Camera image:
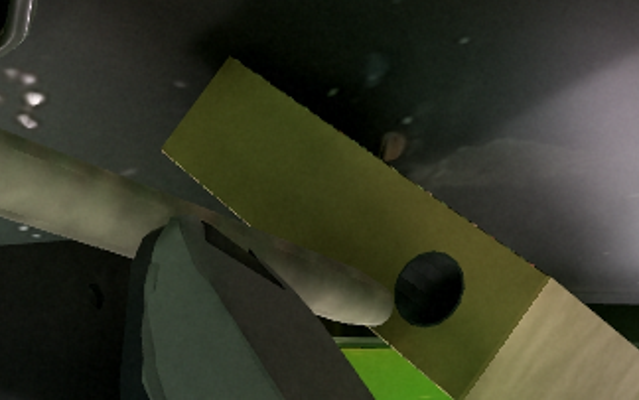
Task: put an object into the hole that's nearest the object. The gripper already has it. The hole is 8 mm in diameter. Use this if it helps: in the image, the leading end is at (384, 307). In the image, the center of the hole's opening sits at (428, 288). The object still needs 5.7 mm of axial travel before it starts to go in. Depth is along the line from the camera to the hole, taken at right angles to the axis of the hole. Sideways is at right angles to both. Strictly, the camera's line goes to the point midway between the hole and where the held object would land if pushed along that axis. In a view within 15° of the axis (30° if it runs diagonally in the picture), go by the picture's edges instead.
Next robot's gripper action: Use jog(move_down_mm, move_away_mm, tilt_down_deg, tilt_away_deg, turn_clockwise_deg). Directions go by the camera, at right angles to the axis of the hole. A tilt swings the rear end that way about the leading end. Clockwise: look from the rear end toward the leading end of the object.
jog(-4.4, 0.4, -7, 6, 0)
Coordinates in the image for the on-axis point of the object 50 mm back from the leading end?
(79, 202)
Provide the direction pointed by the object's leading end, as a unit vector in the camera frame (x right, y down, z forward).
[0.57, 0.35, 0.75]
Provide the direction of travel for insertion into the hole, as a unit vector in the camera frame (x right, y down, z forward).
[0.57, 0.48, 0.67]
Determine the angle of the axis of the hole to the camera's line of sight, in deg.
34 degrees
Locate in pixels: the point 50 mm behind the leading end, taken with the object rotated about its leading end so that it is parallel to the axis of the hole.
(82, 112)
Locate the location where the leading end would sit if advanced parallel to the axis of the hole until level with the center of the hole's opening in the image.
(409, 324)
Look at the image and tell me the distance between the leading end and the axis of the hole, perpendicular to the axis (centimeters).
0.45 cm
